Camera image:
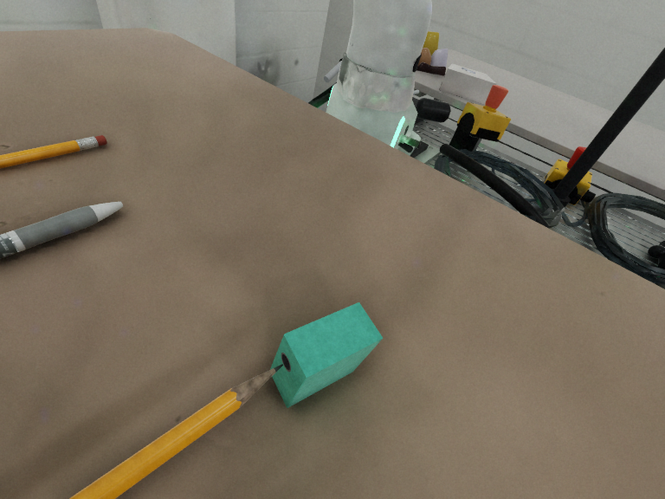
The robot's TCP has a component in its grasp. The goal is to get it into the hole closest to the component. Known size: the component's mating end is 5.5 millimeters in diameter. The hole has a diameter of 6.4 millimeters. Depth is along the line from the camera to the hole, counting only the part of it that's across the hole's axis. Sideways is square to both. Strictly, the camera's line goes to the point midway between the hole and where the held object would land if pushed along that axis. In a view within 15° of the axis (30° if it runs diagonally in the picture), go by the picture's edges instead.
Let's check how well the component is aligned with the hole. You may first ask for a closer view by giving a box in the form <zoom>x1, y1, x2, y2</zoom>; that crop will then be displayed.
<zoom>200, 310, 310, 420</zoom>
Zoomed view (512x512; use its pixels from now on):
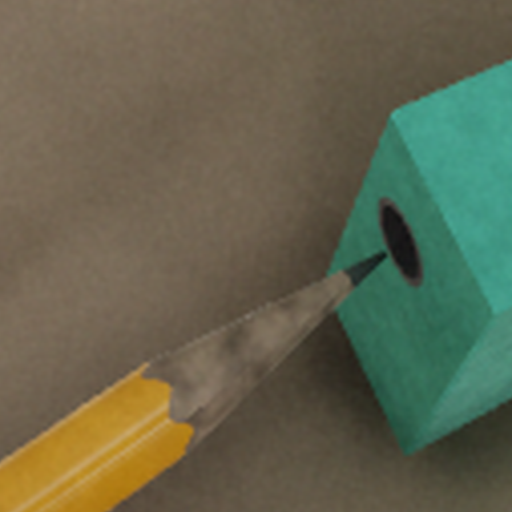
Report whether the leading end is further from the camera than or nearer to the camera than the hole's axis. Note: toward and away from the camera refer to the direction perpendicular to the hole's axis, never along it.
nearer
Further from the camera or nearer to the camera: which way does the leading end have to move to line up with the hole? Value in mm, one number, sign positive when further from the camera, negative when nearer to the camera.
2
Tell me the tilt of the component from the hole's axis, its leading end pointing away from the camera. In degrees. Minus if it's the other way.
1
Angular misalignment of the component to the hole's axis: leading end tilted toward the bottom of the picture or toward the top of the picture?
up
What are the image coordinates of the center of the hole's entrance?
(399,242)
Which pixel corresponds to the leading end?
(385,252)
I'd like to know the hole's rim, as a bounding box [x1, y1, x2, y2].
[381, 205, 418, 279]
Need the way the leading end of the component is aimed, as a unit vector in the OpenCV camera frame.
[0.73, -0.38, 0.56]
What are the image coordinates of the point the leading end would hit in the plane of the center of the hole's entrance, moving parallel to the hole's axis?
(408,242)
